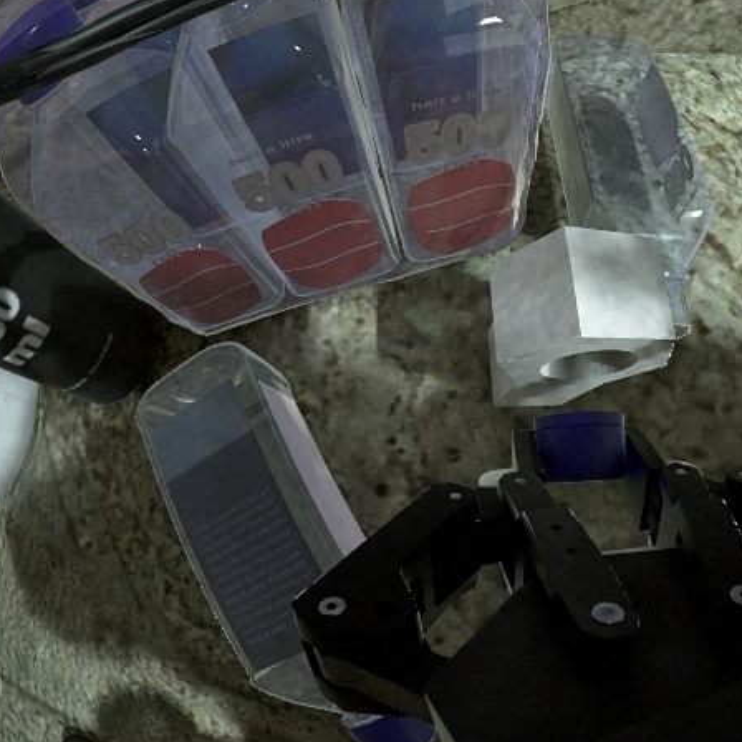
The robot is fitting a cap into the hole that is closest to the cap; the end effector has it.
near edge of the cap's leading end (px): (576, 411)
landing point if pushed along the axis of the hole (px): (573, 375)
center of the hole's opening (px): (589, 365)
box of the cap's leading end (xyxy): [533, 411, 623, 425]

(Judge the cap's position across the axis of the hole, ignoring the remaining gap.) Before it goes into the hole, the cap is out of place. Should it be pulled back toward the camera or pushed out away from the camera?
Pulled back

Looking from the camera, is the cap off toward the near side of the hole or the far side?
Far side
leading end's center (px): (578, 418)

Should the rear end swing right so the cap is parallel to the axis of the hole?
yes

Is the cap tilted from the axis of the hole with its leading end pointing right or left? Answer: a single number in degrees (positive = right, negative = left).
+3.2
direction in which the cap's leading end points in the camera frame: [-0.02, -0.96, 0.26]
